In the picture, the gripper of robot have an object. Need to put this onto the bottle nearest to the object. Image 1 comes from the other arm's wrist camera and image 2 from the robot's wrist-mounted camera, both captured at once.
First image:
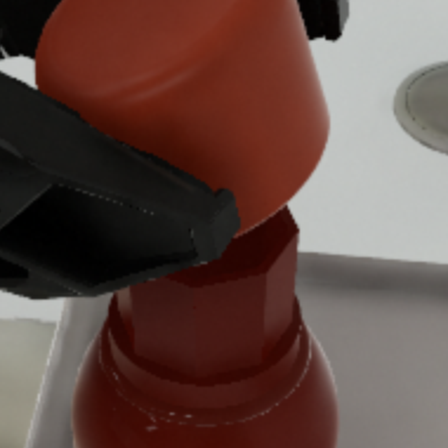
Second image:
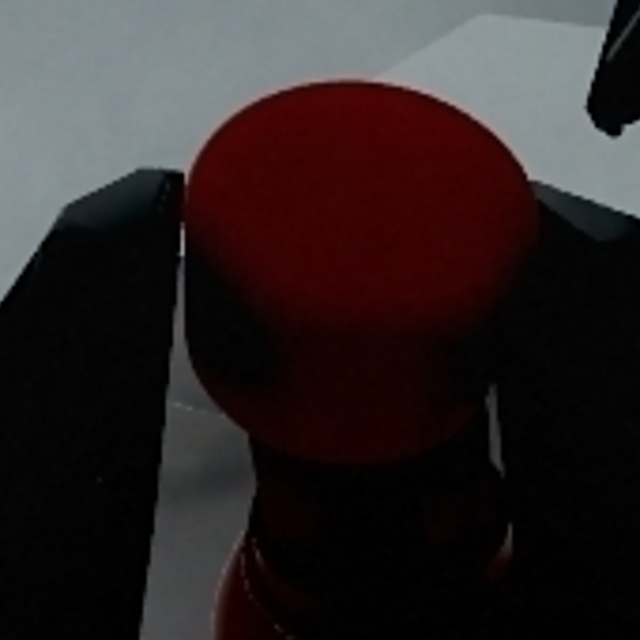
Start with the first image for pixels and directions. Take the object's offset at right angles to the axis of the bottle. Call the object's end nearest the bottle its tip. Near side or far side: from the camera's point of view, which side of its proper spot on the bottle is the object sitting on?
Far side

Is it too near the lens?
No

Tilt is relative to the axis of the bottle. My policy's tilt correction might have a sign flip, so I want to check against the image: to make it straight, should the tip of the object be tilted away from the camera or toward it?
The tip should be tilted toward the camera.

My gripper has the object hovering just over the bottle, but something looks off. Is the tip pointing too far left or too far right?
Too far right.

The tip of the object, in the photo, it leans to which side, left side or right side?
right

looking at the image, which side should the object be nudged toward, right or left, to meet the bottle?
left

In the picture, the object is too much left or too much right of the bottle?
Too much right
